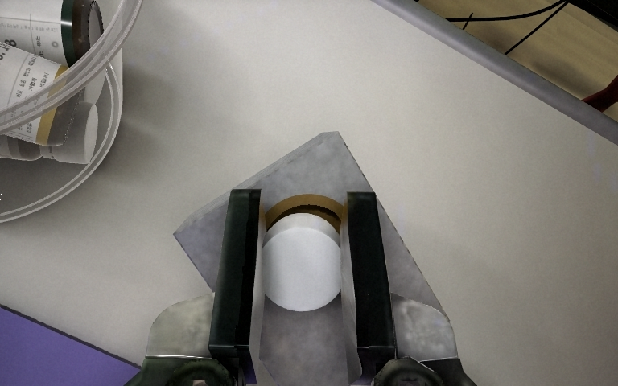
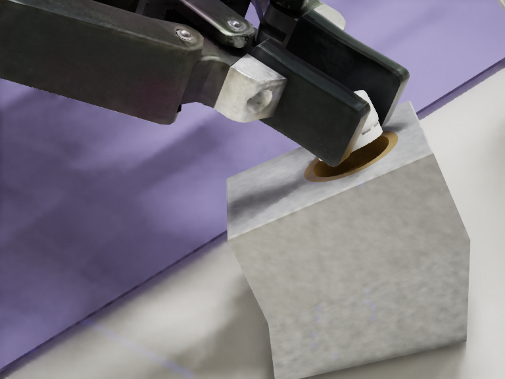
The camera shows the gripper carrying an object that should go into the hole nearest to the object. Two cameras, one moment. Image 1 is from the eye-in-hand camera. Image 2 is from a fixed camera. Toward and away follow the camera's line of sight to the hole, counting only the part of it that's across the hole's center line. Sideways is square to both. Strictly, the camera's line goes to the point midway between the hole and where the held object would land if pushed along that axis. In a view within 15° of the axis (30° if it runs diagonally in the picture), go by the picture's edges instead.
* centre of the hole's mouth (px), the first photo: [307, 249]
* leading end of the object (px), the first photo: [302, 250]
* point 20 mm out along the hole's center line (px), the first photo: [318, 271]
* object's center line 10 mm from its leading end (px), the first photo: [301, 265]
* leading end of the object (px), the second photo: [351, 145]
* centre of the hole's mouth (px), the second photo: [350, 156]
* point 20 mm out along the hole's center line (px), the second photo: [324, 97]
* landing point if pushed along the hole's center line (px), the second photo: [354, 153]
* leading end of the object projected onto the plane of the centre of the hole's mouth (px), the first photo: [301, 248]
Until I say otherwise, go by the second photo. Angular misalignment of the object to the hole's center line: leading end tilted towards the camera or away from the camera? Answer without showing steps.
towards
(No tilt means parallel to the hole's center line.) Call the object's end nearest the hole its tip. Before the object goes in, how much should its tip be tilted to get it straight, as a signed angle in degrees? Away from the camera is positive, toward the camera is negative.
+9°
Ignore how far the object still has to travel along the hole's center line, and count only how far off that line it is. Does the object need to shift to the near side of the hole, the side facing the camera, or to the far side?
near
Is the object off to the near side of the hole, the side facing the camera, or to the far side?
far
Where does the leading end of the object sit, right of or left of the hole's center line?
right
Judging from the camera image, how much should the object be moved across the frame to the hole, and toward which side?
1.3 mm toward the left
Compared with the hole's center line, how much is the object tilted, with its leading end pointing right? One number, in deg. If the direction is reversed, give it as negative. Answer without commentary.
1
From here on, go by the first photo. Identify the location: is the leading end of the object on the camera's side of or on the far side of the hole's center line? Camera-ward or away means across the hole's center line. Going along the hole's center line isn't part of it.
camera's side
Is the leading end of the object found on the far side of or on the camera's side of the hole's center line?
camera's side
